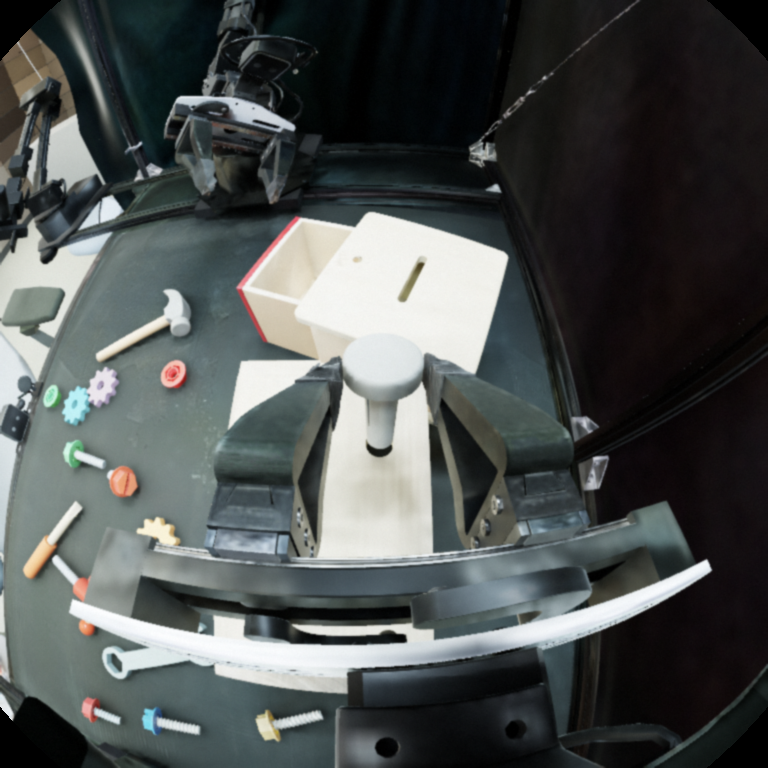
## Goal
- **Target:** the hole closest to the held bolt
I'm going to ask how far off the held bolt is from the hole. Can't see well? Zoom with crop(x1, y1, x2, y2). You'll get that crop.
crop(300, 360, 450, 510)
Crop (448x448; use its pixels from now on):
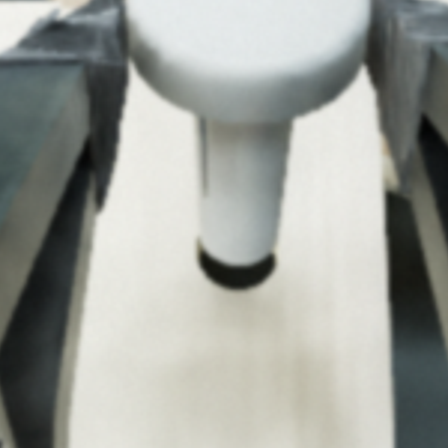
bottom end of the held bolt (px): (238, 234)
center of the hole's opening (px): (237, 250)
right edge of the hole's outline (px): (279, 251)
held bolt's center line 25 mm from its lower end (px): (242, 138)
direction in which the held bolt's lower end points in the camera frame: [-0.04, 0.72, 0.69]
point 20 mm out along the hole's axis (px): (238, 219)
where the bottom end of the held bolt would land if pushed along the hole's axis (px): (237, 269)
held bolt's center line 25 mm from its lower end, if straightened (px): (239, 187)
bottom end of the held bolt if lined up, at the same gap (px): (238, 213)

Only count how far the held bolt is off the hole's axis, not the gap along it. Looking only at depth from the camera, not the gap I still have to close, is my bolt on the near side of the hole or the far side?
It's on the near side.

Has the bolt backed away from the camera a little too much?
No

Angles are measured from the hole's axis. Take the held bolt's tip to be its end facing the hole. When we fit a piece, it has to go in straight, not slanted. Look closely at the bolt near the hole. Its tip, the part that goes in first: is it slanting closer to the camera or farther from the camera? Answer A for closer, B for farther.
A

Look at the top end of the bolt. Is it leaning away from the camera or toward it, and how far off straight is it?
Away from the camera, 20 degrees
